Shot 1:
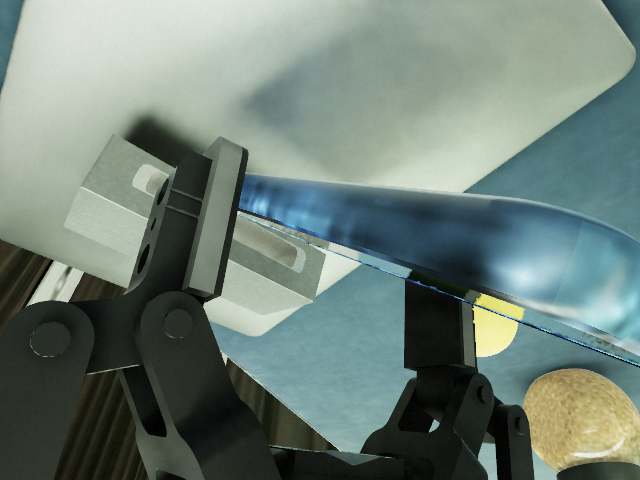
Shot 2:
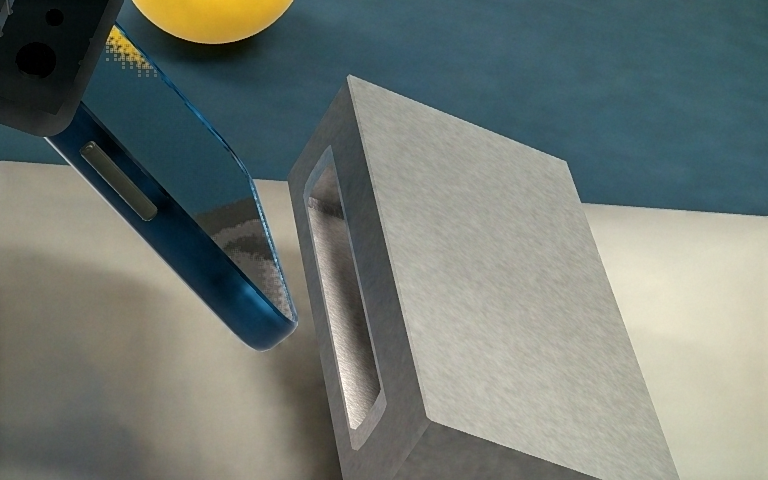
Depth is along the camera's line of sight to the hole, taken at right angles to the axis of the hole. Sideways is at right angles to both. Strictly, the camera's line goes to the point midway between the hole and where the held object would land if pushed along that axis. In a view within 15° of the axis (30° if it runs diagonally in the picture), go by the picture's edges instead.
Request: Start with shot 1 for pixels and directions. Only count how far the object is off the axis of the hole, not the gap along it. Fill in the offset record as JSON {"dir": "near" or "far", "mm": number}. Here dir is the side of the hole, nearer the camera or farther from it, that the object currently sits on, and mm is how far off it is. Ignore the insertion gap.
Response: {"dir": "far", "mm": 4}

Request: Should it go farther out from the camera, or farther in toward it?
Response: Farther in toward the camera, 4 mm.

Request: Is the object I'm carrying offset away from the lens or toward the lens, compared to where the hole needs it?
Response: It's offset away from the lens.

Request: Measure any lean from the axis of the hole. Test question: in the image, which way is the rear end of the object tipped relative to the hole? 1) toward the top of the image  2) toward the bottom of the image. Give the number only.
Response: 2

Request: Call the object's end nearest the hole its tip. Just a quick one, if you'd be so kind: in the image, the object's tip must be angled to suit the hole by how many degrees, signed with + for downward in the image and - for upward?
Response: +16.3°

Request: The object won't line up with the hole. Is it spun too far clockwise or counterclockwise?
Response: It's spun 8.3° too far counterclockwise.

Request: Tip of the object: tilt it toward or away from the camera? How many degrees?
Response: Toward, 20.2°

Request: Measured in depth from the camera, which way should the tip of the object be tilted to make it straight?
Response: Toward the camera
